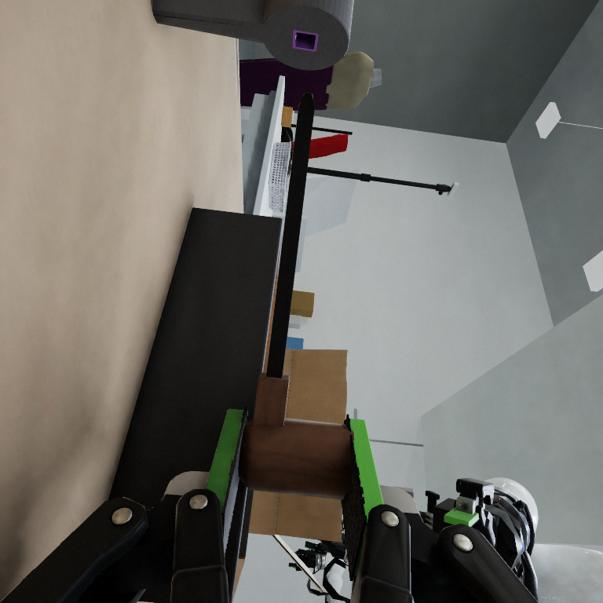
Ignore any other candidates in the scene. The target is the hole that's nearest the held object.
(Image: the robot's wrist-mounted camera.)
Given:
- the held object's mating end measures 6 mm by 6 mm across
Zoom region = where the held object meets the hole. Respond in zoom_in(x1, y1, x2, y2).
zoom_in(200, 0, 410, 210)
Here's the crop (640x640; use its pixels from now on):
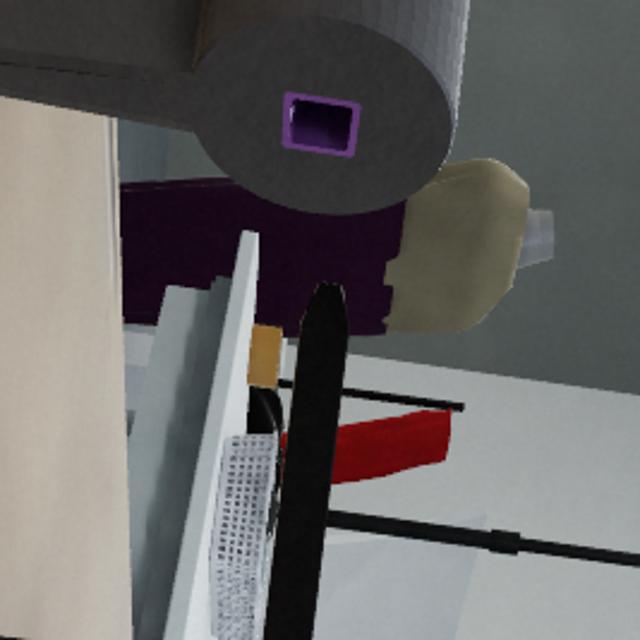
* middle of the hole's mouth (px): (320, 125)
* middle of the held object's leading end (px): (330, 288)
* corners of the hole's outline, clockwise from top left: (291, 98), (353, 107), (347, 151), (289, 142)
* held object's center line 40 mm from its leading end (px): (291, 609)
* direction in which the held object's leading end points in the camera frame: [0.12, -0.99, 0.02]
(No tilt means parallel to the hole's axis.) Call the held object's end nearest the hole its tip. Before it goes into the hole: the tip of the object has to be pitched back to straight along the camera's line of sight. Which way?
Away from the lens
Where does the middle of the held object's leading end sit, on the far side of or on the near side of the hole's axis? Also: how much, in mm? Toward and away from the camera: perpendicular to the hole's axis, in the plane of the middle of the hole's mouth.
near side, 1.7 mm
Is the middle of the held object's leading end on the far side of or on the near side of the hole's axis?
near side
